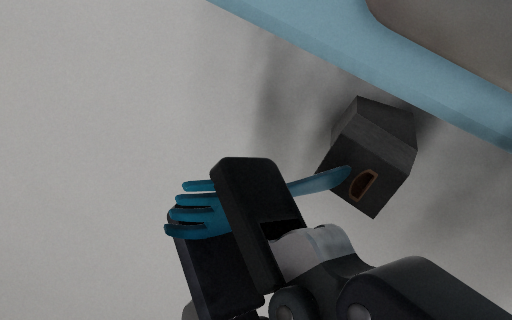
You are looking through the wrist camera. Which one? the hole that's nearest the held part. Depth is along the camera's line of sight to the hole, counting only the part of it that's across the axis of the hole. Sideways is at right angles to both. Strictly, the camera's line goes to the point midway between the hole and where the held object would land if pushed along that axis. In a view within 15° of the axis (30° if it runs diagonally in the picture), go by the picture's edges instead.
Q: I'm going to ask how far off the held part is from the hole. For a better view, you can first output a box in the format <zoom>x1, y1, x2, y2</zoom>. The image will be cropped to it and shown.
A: <zoom>280, 140, 410, 270</zoom>
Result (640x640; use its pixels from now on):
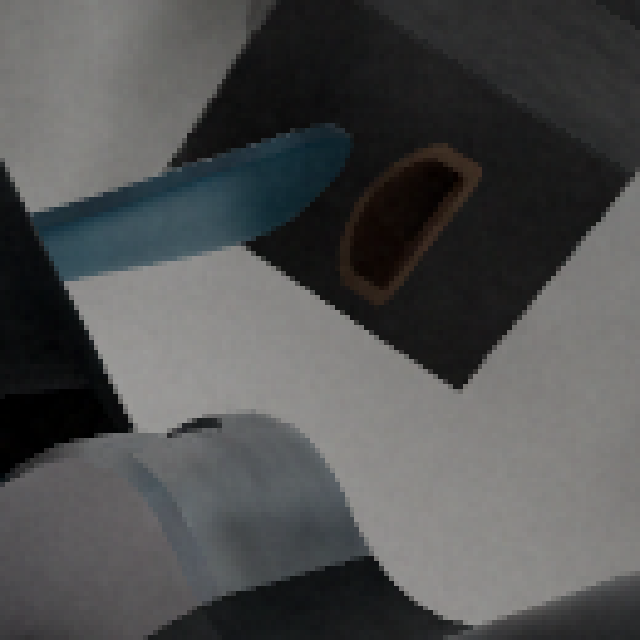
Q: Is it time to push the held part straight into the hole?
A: Not yet. Tilt the held part's back end 17° right and 11° farther from the camera, pivoting on its leading end. Move the held part 8.1 mm right and 2.9 mm farther from the camera. Then guide it straight in.
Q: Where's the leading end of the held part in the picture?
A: (329, 164)
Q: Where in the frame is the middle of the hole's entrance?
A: (397, 218)
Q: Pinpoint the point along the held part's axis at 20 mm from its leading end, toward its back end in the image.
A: (232, 187)
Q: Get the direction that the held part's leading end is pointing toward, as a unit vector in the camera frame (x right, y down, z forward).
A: [0.61, -0.08, 0.79]
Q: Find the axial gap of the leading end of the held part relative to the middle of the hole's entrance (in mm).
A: 2.6
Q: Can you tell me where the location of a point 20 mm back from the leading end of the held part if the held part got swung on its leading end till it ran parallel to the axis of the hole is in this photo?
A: (269, 257)
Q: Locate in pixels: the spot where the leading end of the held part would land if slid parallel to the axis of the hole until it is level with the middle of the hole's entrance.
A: (336, 153)
